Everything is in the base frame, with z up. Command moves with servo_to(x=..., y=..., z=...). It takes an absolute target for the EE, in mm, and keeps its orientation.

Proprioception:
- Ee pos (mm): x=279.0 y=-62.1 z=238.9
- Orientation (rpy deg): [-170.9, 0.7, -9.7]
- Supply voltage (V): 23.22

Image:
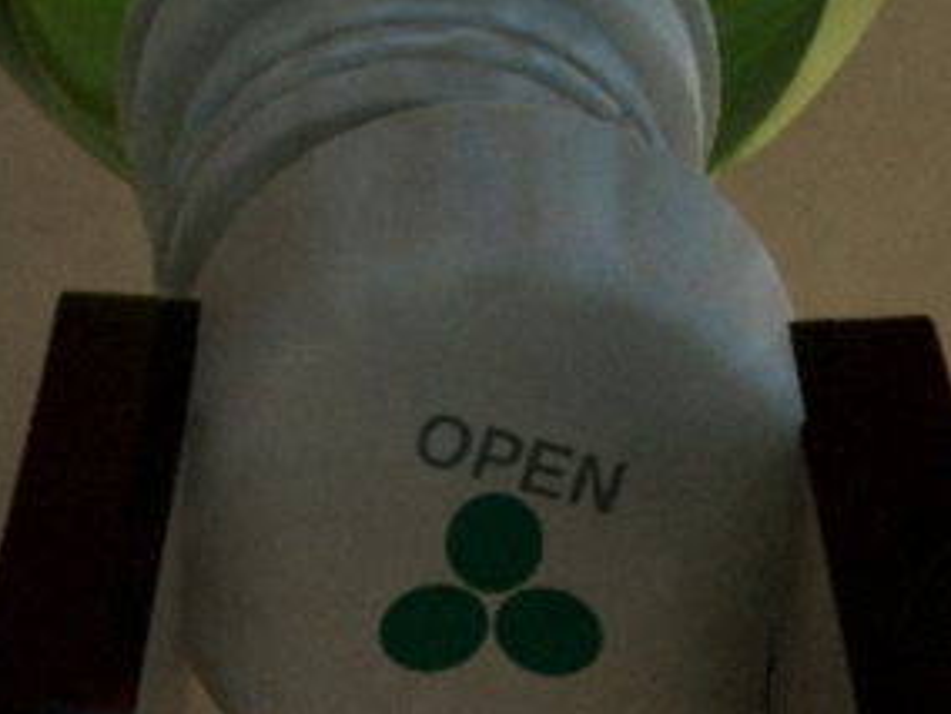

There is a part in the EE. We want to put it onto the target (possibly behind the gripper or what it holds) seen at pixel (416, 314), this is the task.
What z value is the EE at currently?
238.9 mm
